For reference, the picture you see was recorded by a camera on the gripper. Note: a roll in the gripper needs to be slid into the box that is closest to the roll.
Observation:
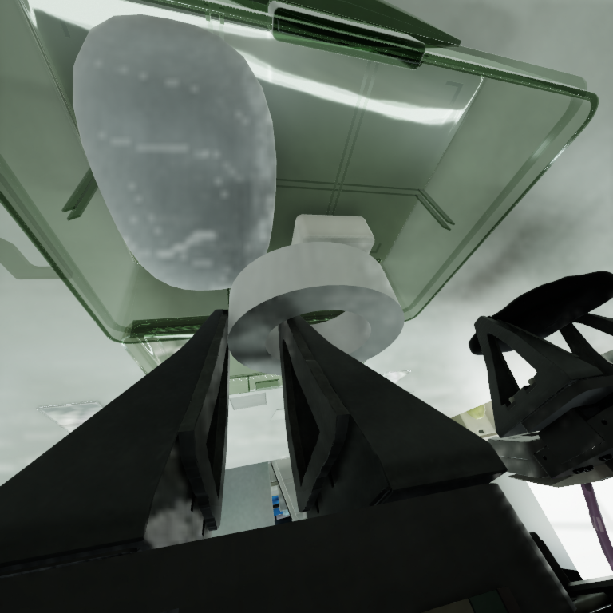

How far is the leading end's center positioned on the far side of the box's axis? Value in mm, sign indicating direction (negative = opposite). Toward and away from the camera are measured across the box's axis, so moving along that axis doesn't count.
24.2
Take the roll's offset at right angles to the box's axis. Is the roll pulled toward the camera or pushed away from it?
pushed
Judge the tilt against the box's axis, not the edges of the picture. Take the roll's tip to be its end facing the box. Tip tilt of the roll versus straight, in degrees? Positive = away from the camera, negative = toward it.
+4°
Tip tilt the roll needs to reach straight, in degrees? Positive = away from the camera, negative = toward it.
-4°
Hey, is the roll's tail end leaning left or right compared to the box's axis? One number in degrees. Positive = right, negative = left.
-2
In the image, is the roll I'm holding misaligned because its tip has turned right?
Yes
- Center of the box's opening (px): (304, 250)
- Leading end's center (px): (310, 299)
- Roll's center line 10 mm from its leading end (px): (314, 318)
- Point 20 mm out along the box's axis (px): (315, 291)
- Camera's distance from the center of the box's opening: 10.1 cm
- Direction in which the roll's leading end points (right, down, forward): [-0.15, -0.77, 0.62]
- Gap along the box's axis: 5.2 mm
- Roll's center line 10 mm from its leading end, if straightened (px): (315, 318)
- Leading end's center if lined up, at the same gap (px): (306, 260)
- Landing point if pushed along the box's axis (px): (308, 290)
